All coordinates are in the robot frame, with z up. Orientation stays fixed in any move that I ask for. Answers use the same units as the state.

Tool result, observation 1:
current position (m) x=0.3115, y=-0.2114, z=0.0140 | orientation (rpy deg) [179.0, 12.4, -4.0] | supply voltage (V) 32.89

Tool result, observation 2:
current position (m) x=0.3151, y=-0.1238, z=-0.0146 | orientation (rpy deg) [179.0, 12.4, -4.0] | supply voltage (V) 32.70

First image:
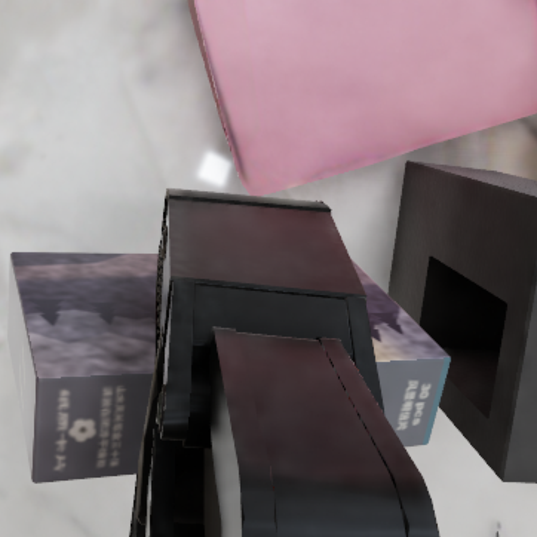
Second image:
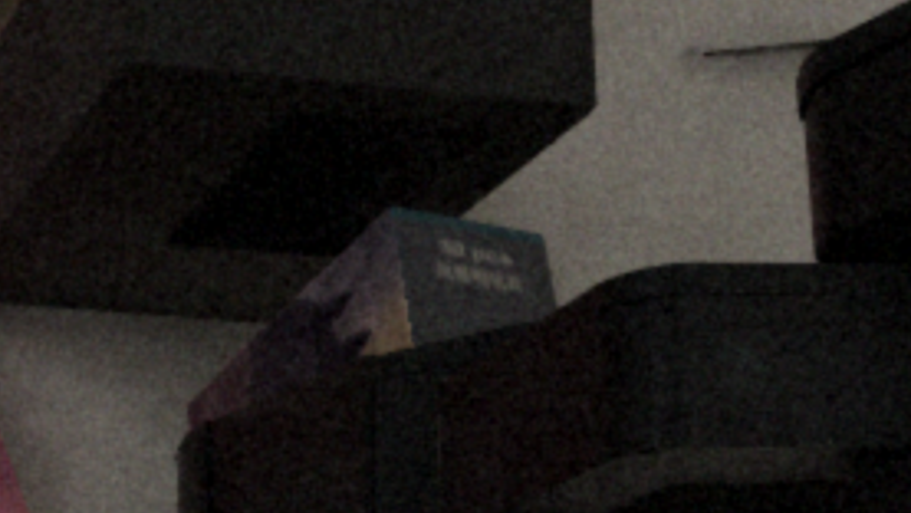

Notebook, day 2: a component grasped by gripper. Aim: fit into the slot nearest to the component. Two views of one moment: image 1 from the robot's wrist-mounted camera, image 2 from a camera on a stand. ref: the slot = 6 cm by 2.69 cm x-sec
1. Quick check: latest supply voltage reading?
32.70 V
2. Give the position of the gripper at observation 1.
x=0.3115, y=-0.2114, z=0.0140
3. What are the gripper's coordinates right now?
x=0.3151, y=-0.1238, z=-0.0146
